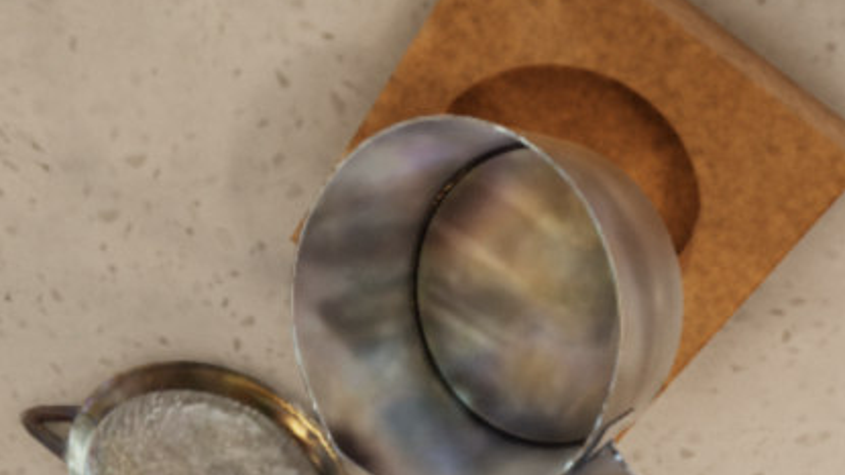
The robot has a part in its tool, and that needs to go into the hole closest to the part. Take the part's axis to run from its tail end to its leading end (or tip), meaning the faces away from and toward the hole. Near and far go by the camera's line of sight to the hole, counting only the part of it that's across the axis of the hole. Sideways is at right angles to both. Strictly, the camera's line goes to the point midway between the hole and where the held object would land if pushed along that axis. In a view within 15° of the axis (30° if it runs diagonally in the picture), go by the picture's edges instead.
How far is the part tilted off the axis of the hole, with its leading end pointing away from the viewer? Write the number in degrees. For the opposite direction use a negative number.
11
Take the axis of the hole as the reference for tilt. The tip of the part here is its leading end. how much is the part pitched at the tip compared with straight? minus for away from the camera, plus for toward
-11°
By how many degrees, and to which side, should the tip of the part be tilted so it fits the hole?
25° to the left
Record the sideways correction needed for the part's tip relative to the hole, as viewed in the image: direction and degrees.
Left, 25°
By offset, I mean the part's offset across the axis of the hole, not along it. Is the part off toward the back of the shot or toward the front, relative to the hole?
Toward the front
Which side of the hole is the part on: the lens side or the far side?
the lens side
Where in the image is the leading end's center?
(540, 296)
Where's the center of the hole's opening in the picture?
(556, 209)
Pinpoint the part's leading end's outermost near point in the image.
(609, 157)
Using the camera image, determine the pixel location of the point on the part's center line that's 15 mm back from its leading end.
(490, 307)
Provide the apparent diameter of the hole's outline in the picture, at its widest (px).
293
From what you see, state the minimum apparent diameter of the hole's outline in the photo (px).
267
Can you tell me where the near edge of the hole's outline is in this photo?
(608, 76)
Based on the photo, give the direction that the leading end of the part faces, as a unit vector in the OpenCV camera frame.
[0.43, -0.12, 0.89]
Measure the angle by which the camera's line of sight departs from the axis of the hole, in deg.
24
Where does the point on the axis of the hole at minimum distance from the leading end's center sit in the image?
(517, 301)
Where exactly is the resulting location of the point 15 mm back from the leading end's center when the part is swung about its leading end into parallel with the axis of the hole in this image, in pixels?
(523, 342)
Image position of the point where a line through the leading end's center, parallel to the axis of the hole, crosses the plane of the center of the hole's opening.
(575, 205)
